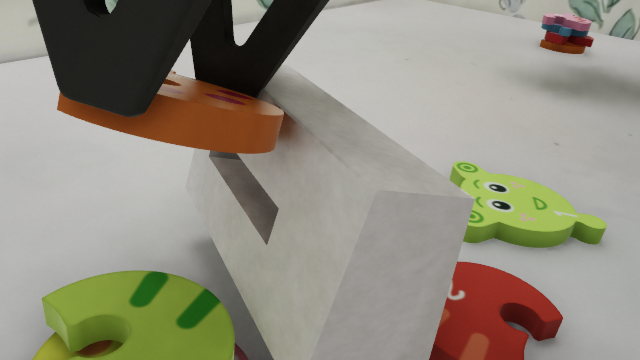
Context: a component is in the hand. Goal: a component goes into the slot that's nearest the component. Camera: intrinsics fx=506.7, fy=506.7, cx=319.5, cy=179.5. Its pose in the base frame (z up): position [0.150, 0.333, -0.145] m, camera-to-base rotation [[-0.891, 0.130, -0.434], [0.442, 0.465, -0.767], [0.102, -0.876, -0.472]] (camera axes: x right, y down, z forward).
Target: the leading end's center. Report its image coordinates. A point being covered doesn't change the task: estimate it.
[274, 124]

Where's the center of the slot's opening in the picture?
[238, 178]

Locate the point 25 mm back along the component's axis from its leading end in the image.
[166, 100]

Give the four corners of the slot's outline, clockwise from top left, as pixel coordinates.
[216, 126], [278, 208], [267, 245], [208, 156]

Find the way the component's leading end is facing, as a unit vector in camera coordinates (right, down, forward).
[0.89, 0.16, 0.43]

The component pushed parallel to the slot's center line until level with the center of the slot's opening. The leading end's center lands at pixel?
[279, 125]

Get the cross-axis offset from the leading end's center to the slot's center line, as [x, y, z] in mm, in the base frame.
[5.1, -13.7, -20.9]

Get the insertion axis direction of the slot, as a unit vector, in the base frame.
[-0.97, 0.00, -0.24]

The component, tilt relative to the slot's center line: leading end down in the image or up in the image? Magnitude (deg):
down, 4 degrees

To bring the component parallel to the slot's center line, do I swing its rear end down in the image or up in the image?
down

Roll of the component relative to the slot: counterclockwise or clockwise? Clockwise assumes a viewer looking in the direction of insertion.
counterclockwise

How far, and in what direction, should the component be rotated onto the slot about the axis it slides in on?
9 degrees clockwise

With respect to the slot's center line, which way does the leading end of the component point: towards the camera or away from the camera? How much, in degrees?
towards, 7 degrees

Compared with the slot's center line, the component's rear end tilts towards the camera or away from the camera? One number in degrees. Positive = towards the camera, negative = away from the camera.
-7

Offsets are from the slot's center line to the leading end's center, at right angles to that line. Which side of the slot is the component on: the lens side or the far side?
the lens side

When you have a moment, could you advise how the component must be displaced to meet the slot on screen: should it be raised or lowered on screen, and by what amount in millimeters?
Lowered, 14.7 mm

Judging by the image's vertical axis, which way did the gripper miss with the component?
Up

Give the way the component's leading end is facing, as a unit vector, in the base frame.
[-0.96, 0.14, -0.25]
